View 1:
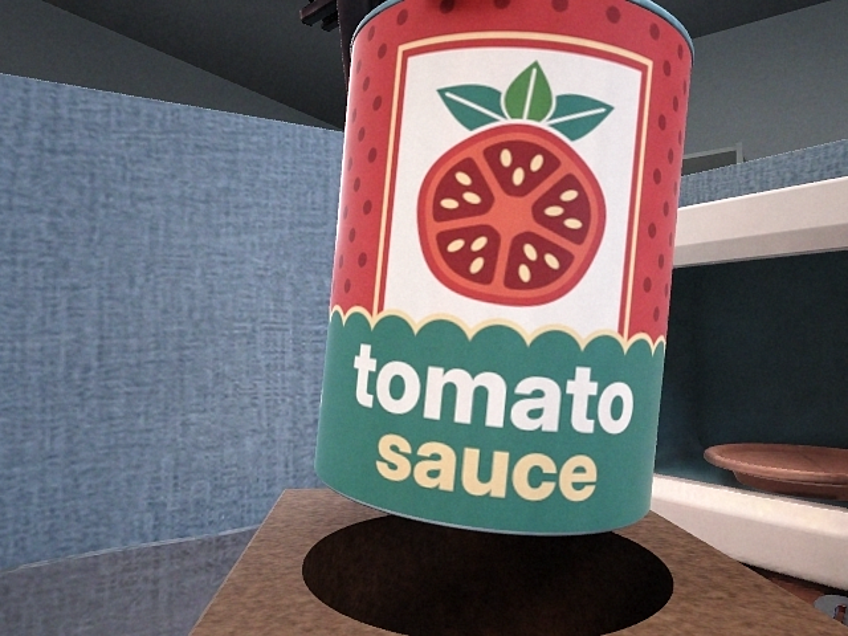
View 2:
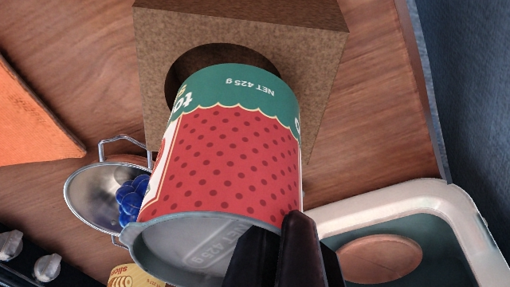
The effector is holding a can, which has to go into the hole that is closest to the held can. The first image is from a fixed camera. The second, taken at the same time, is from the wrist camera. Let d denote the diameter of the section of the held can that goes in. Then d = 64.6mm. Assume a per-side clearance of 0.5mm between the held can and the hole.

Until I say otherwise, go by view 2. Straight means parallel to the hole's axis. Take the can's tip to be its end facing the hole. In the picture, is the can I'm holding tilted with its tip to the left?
No
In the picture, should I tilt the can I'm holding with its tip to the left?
Yes
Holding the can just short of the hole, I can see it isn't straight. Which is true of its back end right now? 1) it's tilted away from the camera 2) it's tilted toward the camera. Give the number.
1
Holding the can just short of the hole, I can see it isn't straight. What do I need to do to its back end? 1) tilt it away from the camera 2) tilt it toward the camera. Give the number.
2
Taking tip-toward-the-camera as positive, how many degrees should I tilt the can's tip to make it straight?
-5 degrees
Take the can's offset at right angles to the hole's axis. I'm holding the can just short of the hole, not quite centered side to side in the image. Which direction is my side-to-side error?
Rightward.
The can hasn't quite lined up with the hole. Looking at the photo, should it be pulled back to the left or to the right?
It should be pulled back to the left.
